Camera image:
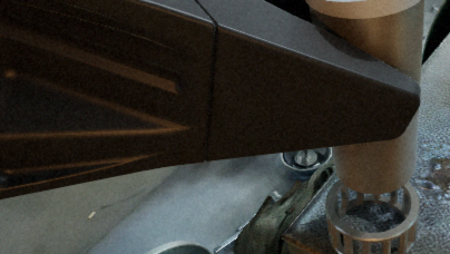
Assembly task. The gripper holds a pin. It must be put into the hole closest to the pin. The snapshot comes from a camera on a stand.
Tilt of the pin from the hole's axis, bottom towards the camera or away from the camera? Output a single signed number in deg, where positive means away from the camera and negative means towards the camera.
1
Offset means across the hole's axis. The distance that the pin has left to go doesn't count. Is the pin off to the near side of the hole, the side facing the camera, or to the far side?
far
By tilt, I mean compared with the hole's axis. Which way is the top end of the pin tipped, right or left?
It's tipped left.
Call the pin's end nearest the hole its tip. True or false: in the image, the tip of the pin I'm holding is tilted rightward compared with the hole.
True
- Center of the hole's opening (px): (372, 201)
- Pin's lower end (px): (375, 165)
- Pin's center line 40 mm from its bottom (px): (366, 4)
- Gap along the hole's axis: 11 mm
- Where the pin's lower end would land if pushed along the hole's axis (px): (375, 194)
